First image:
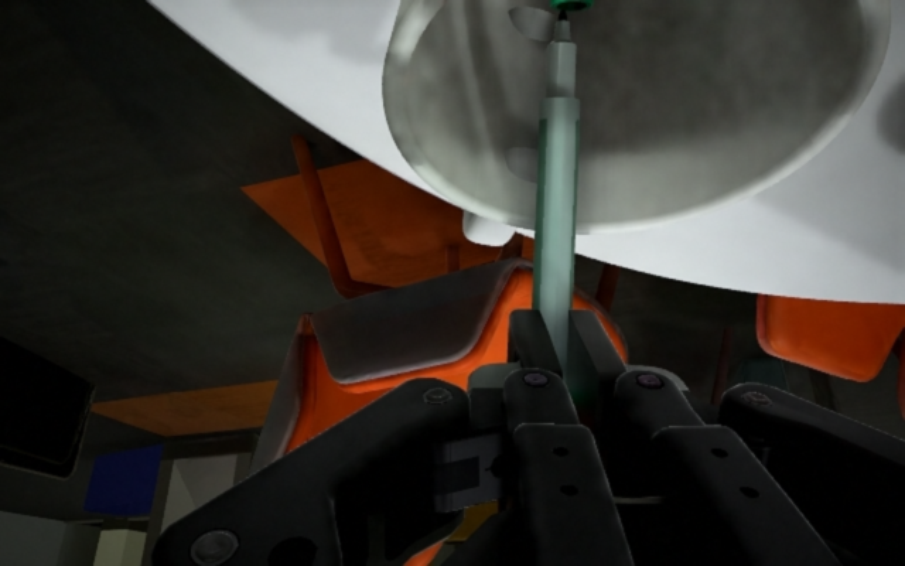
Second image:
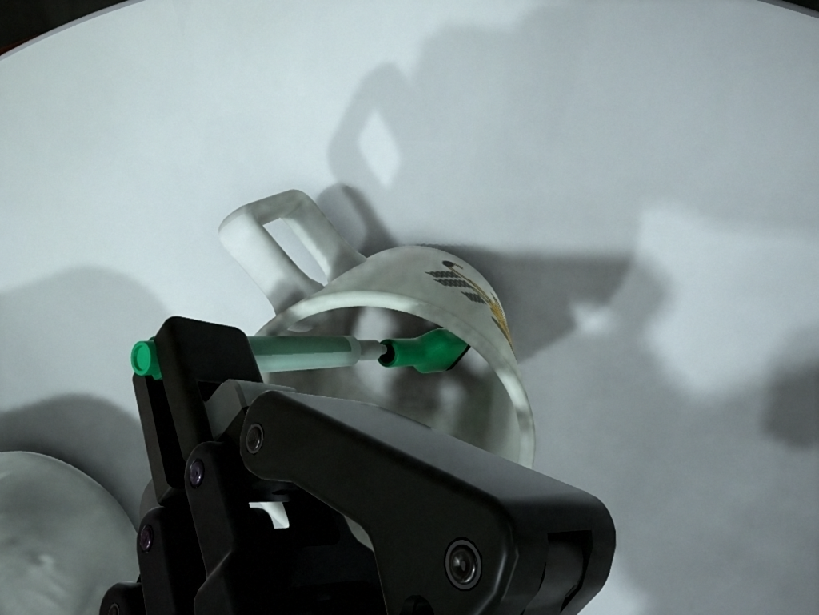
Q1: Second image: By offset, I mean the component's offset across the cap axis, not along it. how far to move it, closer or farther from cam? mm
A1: farther, 1 mm

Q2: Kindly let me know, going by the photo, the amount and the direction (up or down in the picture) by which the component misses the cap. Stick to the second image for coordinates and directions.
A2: Up, 1 mm

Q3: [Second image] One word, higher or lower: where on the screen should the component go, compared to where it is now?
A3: lower
